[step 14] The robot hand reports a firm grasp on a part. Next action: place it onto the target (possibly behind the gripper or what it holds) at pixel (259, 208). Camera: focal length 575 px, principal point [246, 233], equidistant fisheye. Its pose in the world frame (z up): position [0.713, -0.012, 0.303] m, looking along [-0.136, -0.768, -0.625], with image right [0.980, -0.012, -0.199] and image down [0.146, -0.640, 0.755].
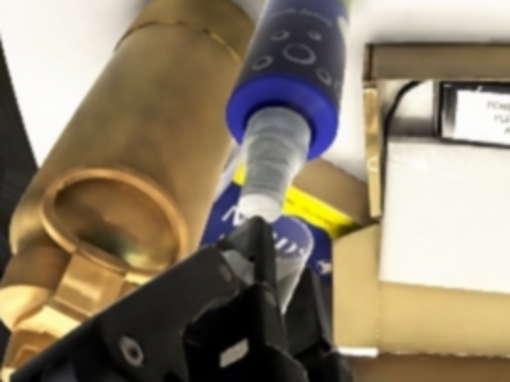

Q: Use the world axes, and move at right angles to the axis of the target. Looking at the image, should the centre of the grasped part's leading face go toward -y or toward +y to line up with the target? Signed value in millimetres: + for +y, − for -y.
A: -6

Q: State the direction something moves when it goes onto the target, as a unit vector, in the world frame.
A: [0.00, 0.00, -1.00]

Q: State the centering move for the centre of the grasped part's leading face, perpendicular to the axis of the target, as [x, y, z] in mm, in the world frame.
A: [-8.8, -6.2, 0.0]

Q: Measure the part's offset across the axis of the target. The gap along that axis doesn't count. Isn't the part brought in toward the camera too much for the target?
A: Yes

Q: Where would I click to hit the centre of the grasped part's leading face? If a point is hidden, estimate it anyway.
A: [275, 235]

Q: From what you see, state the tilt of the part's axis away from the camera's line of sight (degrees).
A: 51

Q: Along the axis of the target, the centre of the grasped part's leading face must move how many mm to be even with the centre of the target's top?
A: 17 mm

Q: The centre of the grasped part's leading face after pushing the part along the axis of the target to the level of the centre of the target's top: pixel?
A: [283, 200]
